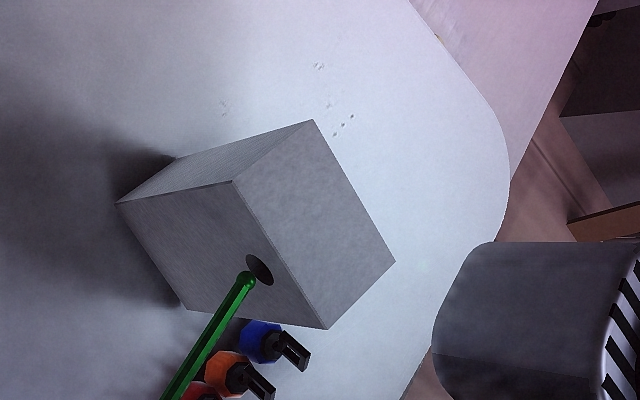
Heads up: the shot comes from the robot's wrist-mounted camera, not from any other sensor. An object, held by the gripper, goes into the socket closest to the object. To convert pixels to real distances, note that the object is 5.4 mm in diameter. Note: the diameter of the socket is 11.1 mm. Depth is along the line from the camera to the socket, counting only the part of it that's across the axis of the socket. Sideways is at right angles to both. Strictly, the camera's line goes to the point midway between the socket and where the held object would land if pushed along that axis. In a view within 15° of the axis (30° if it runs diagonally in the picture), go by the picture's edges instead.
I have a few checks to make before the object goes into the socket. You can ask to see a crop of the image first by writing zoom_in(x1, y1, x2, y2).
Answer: zoom_in(150, 180, 340, 370)
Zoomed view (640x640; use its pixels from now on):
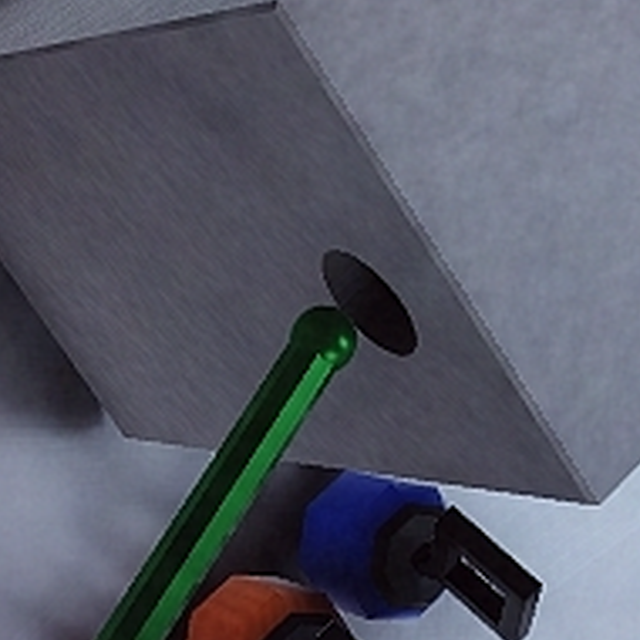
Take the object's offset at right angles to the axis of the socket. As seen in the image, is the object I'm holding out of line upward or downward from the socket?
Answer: upward
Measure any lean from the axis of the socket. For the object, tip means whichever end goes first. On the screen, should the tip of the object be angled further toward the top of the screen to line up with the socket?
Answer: No
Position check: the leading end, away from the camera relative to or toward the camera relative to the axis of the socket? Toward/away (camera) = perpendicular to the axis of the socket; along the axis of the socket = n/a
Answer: Toward
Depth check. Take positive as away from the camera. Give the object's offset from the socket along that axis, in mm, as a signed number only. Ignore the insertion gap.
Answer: -9.6
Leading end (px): x=341, y=311
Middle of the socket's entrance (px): x=368, y=303
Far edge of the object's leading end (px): x=334, y=316
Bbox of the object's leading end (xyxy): [315, 293, 367, 329]
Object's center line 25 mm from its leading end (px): x=164, y=587
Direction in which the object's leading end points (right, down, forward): [0.49, -0.78, 0.39]
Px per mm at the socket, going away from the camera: 4.7
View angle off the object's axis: 75°
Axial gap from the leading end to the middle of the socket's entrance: 6.2 mm
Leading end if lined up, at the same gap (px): x=315, y=349
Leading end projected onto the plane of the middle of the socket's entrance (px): x=396, y=263
